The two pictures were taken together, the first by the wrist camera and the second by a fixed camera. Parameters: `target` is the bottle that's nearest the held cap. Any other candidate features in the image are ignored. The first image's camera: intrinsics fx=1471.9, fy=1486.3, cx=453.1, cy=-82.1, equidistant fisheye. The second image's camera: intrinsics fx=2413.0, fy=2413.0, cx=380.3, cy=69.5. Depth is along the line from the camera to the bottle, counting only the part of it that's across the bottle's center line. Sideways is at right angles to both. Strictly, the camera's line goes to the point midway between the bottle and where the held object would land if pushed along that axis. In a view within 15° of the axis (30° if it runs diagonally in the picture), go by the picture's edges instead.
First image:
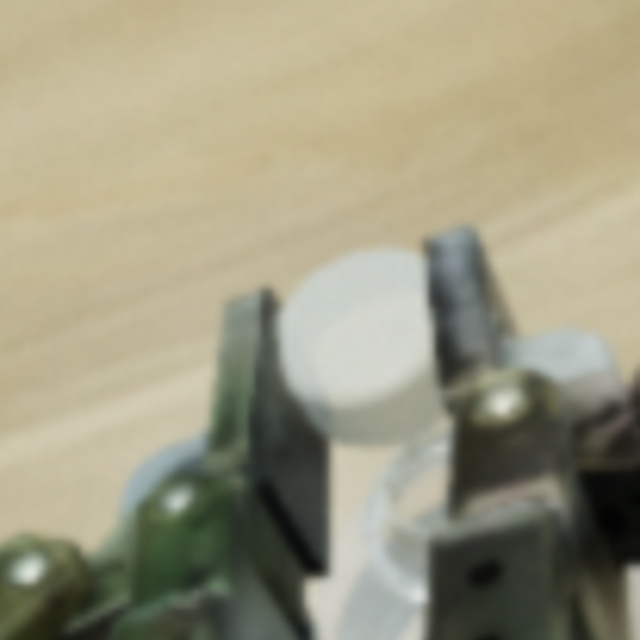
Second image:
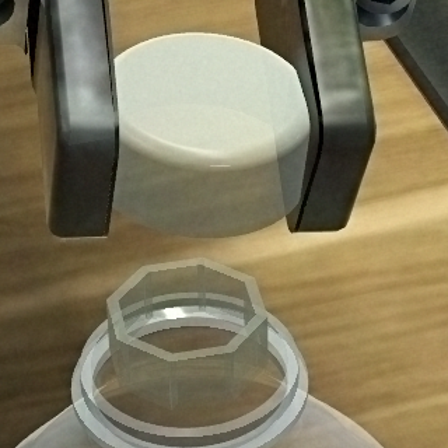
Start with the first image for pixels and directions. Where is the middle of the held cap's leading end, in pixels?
(388, 368)

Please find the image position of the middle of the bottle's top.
(442, 479)

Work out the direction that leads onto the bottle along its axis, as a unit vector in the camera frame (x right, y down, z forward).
[0.21, 0.77, 0.61]

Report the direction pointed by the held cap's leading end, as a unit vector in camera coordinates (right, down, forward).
[0.31, 0.76, 0.57]

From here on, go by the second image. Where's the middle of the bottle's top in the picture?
(186, 307)

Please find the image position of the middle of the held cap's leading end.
(198, 168)

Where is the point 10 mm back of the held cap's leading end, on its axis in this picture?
(205, 100)

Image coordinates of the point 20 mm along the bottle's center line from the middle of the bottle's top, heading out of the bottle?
(182, 178)

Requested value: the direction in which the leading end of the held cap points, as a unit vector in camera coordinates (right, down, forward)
[-0.12, 0.81, 0.58]

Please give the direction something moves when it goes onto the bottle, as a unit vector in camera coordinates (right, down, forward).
[-0.02, 0.83, 0.56]

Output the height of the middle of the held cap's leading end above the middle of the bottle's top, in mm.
24.3 mm

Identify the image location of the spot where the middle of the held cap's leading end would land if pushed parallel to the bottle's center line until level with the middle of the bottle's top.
(203, 328)

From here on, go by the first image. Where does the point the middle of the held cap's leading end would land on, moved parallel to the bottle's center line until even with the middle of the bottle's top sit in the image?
(428, 459)

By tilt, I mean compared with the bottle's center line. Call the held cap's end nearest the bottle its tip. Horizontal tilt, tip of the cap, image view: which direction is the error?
Right

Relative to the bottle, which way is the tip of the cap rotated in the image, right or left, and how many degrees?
Right, 5 degrees

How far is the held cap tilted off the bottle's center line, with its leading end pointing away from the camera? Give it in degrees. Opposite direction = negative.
-3

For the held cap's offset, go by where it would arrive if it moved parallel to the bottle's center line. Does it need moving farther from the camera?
No.

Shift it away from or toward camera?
Toward

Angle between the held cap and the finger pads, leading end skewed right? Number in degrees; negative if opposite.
+1
